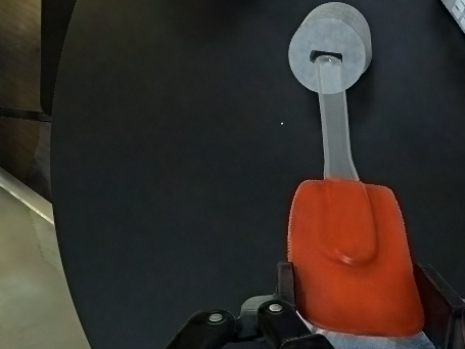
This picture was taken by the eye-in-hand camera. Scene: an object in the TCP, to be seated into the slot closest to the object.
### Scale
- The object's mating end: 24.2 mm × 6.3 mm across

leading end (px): [327, 57]
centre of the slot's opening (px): [325, 58]
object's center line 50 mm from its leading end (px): [330, 84]
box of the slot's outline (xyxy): [309, 50, 342, 66]
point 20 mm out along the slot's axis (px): [321, 67]
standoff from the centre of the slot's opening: 3.1 mm
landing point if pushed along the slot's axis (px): [327, 56]
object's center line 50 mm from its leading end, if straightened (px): [315, 82]

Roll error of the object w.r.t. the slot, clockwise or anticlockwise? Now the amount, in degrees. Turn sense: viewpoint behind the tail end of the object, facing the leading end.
clockwise, 3°

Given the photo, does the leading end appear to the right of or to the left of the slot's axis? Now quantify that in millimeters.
right, 0.8 mm

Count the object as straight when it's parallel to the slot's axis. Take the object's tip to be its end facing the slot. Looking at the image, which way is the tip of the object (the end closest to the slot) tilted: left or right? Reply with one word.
left

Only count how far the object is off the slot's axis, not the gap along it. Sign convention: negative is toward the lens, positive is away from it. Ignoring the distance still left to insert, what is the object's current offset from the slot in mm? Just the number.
-2.5

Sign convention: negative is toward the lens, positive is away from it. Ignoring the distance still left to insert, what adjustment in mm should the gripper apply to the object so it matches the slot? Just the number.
2.5
